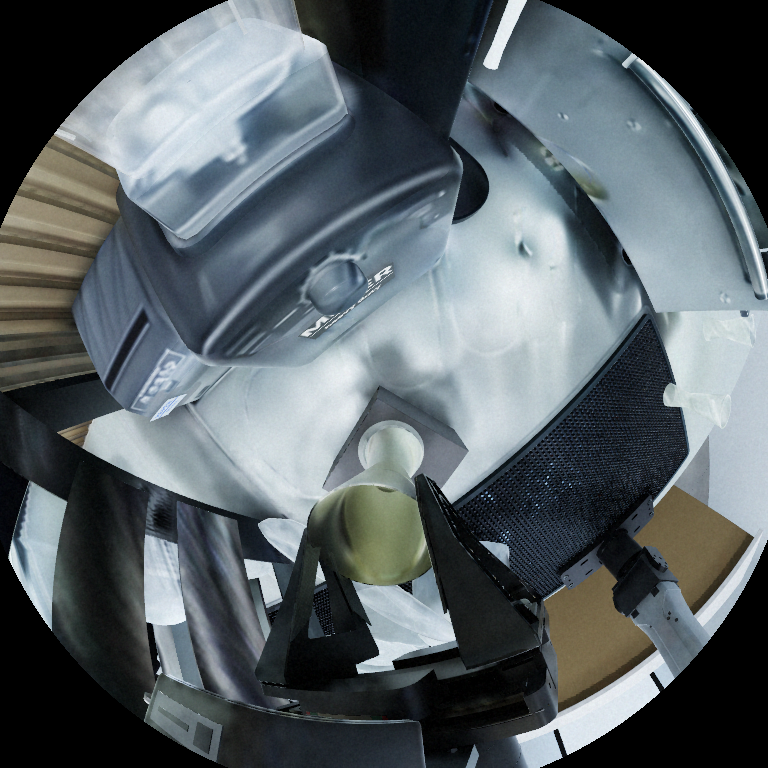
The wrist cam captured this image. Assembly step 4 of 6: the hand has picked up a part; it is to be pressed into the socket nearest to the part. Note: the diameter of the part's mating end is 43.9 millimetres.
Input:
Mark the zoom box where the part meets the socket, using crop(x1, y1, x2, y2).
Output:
crop(300, 360, 520, 580)
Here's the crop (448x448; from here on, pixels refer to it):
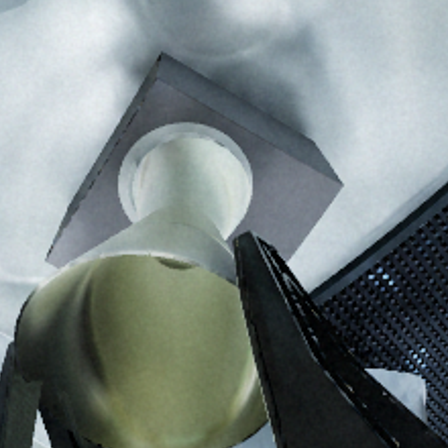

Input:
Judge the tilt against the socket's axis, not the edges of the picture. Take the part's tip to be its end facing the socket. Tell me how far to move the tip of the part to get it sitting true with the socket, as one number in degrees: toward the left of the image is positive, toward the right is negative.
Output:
6.3°

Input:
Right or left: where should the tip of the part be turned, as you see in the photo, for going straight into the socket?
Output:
left
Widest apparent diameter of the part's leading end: 118 px
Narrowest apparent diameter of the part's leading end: 106 px
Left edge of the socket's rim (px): [127, 188]
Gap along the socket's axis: 23.2 mm
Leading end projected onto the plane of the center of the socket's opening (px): [189, 170]
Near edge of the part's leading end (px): [189, 137]
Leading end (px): [190, 193]
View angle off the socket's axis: 22.8°
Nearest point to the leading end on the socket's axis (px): [185, 210]
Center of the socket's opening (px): [185, 186]

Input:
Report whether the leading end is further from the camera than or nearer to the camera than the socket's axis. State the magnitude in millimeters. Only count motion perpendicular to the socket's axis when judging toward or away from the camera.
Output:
7.2 mm nearer

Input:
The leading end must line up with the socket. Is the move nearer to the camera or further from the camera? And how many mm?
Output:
7.2 mm further

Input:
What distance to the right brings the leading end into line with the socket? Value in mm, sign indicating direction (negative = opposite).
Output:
-2.0

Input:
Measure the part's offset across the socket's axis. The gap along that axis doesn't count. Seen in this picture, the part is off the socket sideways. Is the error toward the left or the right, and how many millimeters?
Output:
Toward the right, 2.0 mm
